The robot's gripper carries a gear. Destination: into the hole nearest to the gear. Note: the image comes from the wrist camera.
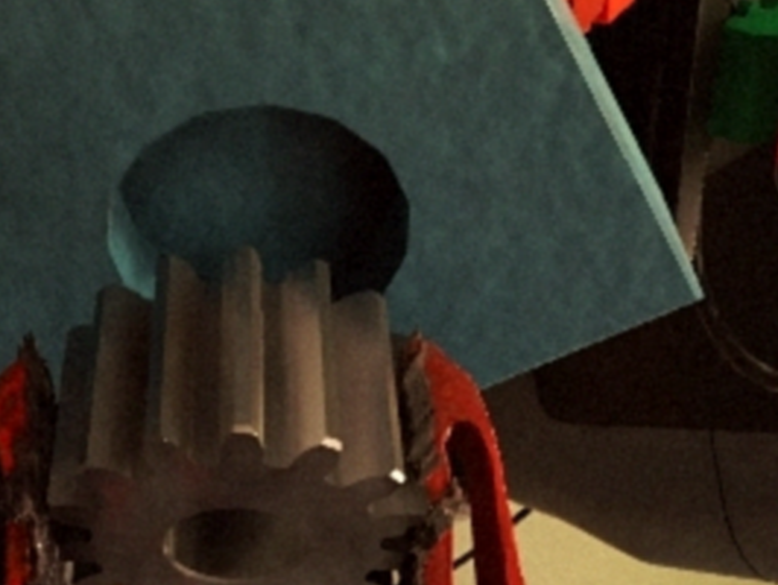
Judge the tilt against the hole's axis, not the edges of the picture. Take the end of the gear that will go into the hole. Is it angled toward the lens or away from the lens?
Toward the lens

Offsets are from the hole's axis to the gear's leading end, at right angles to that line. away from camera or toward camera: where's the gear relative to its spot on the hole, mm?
toward camera, 3 mm

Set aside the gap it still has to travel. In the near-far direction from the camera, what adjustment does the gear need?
Move it farther from the camera.

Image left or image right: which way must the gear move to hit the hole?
Image right
